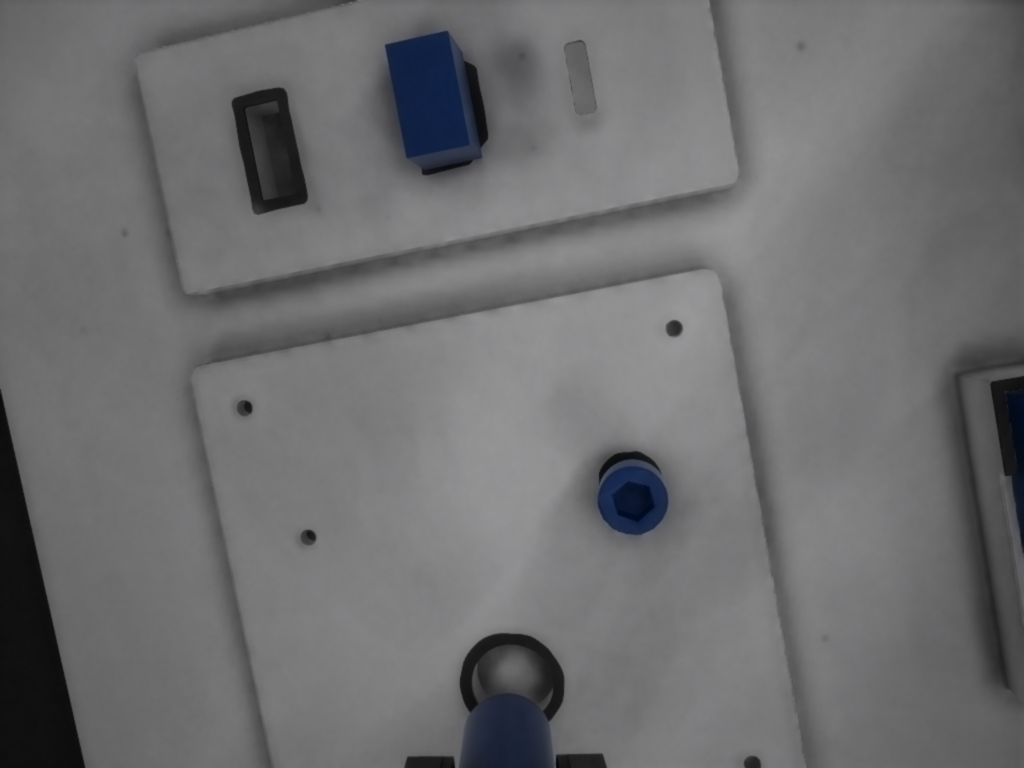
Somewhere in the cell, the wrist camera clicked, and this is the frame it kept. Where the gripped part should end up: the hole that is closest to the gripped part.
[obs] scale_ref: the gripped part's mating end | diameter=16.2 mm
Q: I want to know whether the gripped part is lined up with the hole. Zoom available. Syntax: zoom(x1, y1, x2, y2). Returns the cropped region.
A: zoom(420, 558, 630, 768)
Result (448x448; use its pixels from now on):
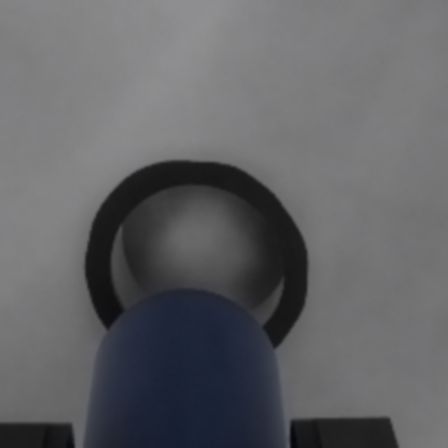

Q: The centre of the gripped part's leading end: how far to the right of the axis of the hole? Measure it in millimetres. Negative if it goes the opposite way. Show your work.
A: Leading end at [186, 380], hole at [197, 270]
Gap along the axis ≈ 24.7 mm
Pushed straight in, it lands at [216, 271]
Its miss has a component of 18.7 px to the right
Scale that way ≈ 10.3 px/mm
Offset = 18.7 / 10.3 = 1.8 mm
Answer: 1.8

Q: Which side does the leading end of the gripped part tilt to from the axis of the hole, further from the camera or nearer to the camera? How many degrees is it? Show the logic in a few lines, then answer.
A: If it were straight, the gripped part would be seen about 25° from end-on
It's seen about 19° from end-on
Its rear end leans 25 - 19 = 6° nearer to the camera, so its leading end points further from the camera
Answer: Further, 6°

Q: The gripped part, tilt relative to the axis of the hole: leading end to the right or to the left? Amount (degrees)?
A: Left, 5°

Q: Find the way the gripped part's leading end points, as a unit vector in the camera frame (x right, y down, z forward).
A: [0.00, 0.00, 1.00]
